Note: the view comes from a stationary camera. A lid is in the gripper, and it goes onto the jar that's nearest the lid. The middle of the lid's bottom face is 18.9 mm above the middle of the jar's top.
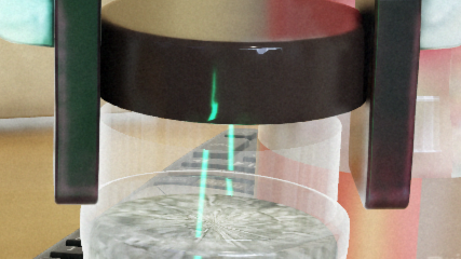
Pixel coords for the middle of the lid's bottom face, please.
[230, 90]
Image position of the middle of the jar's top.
[215, 203]
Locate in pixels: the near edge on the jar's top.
[212, 245]
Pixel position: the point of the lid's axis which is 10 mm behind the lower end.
[232, 31]
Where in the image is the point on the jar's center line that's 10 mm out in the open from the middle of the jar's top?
[218, 145]
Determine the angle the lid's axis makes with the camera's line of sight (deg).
76
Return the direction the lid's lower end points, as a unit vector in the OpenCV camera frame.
[-0.01, 0.98, 0.21]
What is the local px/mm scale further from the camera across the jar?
1.8
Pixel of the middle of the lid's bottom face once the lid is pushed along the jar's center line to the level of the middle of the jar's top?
[224, 201]
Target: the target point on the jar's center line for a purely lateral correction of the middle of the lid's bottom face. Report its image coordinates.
[220, 92]
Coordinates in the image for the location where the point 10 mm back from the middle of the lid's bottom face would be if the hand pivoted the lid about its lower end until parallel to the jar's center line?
[233, 31]
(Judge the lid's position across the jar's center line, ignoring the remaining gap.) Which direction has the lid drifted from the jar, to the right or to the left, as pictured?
It has drifted to the right.
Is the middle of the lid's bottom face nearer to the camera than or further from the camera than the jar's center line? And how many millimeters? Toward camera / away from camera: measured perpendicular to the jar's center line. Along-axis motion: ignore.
1 mm further
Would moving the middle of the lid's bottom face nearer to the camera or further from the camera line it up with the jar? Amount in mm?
1 mm nearer
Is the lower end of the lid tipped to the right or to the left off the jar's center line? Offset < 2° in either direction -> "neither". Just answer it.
neither
